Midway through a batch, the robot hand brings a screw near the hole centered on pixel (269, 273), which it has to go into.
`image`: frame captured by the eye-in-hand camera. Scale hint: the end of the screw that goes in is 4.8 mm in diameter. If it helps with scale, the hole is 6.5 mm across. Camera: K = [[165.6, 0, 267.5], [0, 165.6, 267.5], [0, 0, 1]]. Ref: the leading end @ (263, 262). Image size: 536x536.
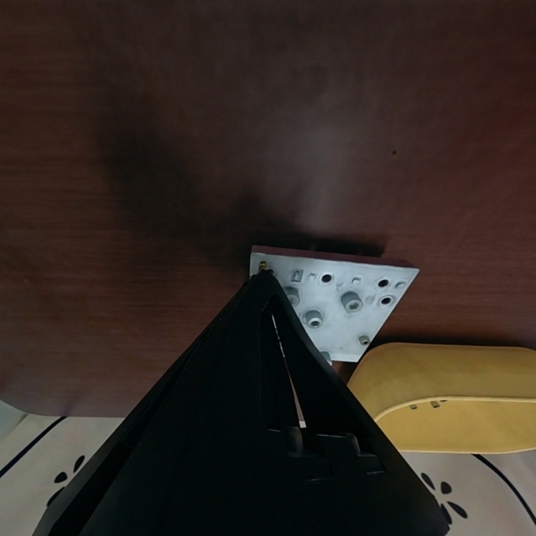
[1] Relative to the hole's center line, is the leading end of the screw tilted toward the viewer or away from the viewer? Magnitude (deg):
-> Hard to tell from this view: somewhere between 31° toward and 0°. A closer look or another angle would help.
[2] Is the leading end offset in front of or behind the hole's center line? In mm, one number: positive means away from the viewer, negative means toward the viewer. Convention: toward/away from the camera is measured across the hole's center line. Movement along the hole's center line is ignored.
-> -9
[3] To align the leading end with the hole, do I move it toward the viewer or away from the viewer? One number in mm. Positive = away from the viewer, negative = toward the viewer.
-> 9
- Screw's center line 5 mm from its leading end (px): (262, 267)
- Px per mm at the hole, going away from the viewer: 1.2
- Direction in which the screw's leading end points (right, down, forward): [0.06, -0.59, 0.80]
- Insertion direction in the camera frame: [0.01, -0.52, 0.85]
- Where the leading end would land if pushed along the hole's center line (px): (263, 262)
